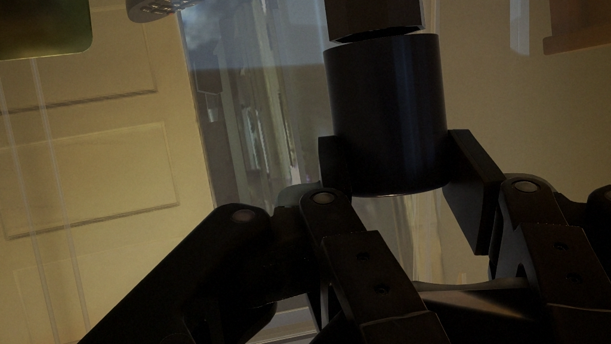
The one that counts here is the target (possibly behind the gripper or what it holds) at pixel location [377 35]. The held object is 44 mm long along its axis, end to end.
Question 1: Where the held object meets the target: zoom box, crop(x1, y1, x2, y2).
crop(260, 0, 510, 250)
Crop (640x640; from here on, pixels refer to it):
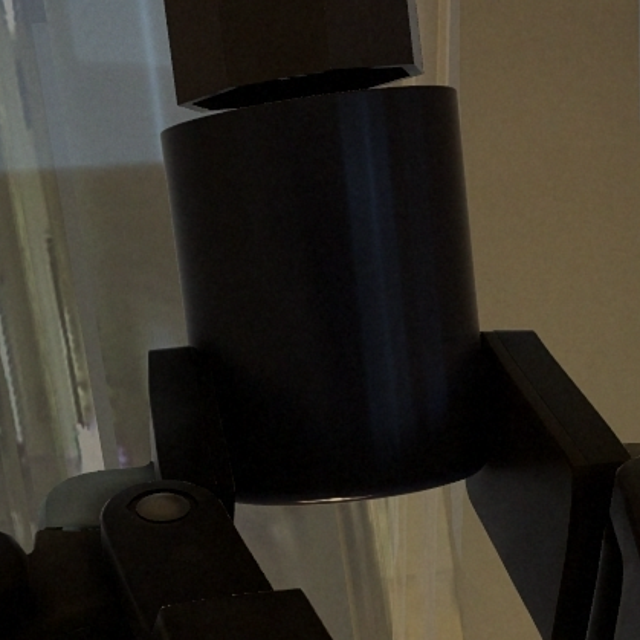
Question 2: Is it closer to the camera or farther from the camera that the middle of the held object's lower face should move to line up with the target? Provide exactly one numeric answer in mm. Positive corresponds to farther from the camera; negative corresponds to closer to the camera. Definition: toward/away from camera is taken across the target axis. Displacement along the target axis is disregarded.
-2
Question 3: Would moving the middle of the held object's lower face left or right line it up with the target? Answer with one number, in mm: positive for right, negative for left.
0
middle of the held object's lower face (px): (305, 112)
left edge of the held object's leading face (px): (160, 134)
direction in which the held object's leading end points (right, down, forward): [-0.13, -0.99, -0.11]
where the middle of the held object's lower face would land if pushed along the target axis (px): (303, 91)
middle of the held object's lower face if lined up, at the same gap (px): (303, 111)
